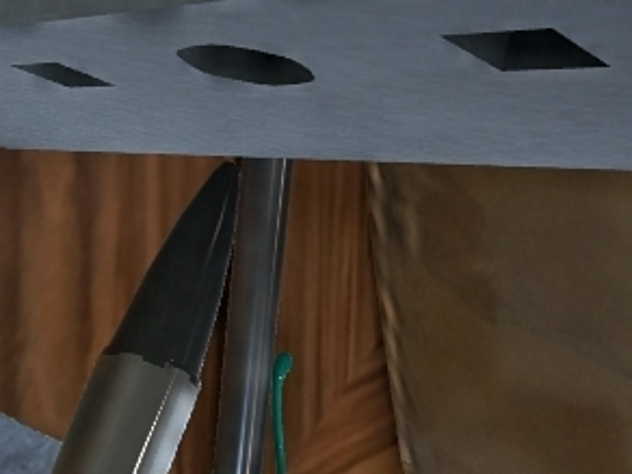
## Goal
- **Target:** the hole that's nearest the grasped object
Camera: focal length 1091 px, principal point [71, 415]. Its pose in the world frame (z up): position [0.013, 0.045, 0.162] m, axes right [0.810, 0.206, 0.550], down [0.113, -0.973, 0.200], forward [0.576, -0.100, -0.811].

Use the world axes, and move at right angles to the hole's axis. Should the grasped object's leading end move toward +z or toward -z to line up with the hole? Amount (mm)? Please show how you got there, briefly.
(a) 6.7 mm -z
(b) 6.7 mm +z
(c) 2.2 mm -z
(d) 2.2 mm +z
Move to the right ≈ -0.7 mm, along [0.76, 0.00, 0.65]
Move further from the camera ≈ 2.3 mm, along [0.65, 0.00, -0.76]
z: -0.7 × 0.65 + 2.3 × -0.76 = -2.2 mm
=> c

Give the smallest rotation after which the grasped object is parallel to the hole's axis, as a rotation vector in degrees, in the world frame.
[4, 0, 14]

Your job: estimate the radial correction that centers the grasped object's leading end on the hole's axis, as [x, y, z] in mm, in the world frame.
[1.0, 0.0, -2.2]

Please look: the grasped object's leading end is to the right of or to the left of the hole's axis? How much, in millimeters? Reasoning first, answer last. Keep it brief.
Leading end at [230, 164], hole at [244, 66]
Gap along the axis ≈ 8.7 mm
Pushed straight in, it lands at [253, 61]
Its miss has a component of 7.8 px to the right
Scale that way ≈ 11.86 px/mm
Offset = 7.8 / 11.86 = 0.7 mm
=> Right, 0.7 mm

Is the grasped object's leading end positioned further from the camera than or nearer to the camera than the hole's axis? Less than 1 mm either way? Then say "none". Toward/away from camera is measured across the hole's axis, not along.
Nearer

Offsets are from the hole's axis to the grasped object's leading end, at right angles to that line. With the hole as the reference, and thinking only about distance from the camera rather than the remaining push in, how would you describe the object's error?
Closer to the camera than the target

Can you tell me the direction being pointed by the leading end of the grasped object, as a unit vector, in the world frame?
[0.25, 0.97, -0.06]

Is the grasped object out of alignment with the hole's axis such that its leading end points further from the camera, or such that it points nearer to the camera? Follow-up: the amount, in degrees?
Further, 12°

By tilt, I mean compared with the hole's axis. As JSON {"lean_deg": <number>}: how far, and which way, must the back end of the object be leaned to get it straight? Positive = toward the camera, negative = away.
{"lean_deg": -12}

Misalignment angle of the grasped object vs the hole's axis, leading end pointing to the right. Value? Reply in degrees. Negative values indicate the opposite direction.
9

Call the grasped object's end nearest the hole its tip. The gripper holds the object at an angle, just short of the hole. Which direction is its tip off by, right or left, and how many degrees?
Right, 9 degrees

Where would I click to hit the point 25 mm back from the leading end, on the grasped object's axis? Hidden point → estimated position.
[123, 439]

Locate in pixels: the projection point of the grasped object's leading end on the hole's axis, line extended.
[222, 167]

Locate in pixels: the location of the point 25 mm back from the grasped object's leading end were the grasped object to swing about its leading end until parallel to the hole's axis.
[167, 452]
